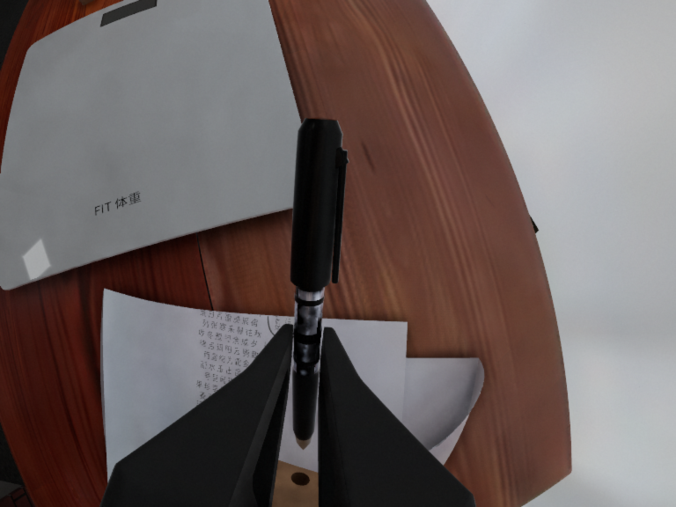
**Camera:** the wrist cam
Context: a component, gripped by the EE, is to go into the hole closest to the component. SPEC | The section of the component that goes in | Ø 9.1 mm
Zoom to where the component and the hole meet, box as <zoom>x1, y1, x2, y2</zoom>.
<zoom>220, 377, 350, 507</zoom>
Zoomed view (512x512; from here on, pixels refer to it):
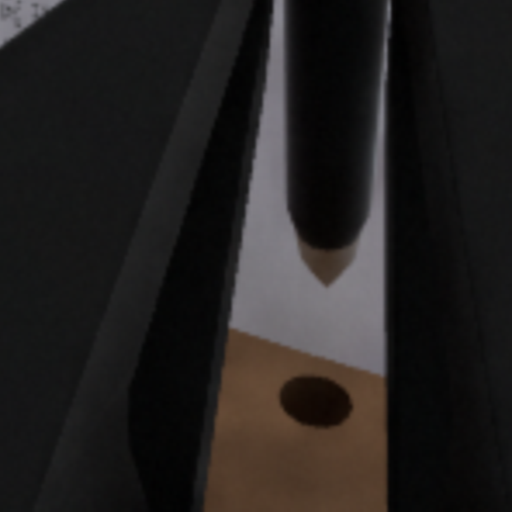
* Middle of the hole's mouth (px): [315, 401]
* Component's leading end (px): [326, 288]
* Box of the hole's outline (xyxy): [279, 375, 351, 427]
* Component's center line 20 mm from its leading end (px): [328, 198]
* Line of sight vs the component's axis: 31°
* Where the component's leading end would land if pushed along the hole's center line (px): [296, 399]
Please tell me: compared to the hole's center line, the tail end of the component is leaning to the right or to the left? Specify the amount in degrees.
7° left
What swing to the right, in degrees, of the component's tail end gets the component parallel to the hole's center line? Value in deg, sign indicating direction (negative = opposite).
7
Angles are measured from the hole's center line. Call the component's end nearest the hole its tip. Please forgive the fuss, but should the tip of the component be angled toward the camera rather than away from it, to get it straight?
Yes
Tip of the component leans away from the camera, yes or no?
Yes
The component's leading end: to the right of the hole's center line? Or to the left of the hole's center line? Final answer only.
Left
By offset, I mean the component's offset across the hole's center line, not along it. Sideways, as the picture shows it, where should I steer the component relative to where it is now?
Further right
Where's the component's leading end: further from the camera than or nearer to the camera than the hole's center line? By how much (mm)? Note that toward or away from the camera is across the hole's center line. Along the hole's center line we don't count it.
0.7 mm nearer
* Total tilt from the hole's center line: 18°
